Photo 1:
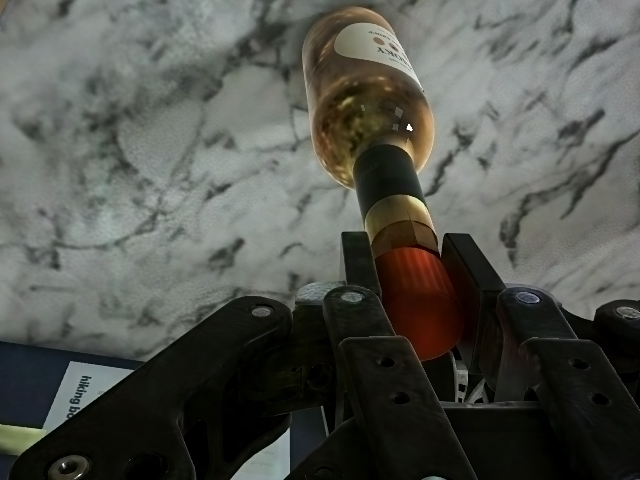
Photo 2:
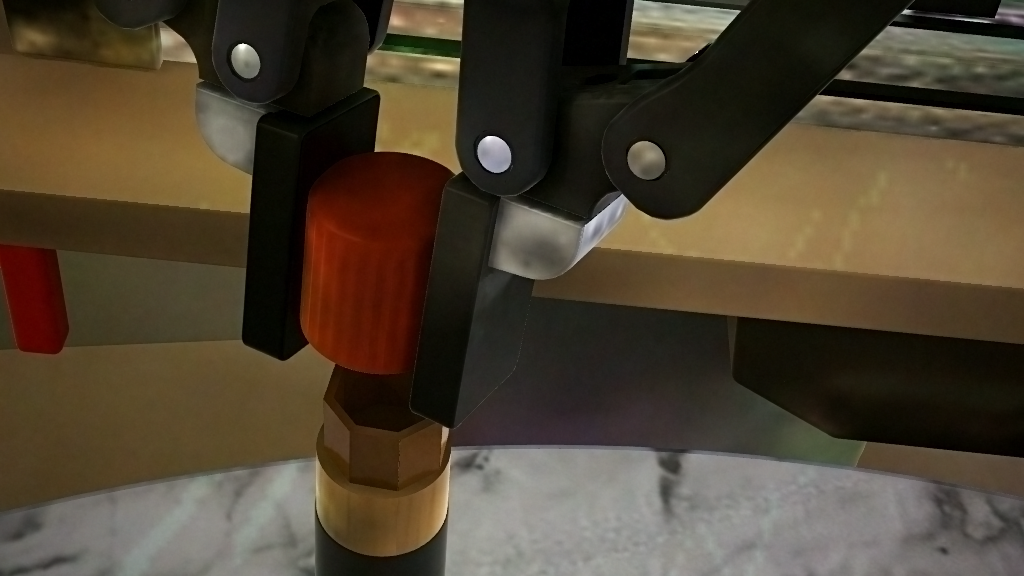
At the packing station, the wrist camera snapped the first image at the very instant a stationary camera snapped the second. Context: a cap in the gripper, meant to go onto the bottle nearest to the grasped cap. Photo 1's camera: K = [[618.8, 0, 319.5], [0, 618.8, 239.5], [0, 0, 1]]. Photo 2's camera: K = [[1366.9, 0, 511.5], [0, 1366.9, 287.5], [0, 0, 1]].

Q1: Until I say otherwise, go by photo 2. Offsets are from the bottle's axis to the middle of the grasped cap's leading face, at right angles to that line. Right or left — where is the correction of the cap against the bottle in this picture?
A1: Right
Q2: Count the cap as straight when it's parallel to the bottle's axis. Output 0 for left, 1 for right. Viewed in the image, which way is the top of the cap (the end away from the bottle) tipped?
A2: 1
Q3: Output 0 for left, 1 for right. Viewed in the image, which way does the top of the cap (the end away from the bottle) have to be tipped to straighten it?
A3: 0
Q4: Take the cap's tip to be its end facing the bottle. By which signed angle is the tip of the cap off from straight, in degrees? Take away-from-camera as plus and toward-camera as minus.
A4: -4.3°
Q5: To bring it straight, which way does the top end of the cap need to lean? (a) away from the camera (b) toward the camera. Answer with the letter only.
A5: b
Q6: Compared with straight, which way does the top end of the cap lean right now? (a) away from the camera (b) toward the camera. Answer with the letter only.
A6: a
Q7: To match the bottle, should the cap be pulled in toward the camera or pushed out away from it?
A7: Pulled in
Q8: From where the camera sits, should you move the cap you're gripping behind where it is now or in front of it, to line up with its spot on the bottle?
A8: In front
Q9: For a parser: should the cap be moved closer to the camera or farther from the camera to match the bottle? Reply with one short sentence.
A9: It should be moved closer to the camera.
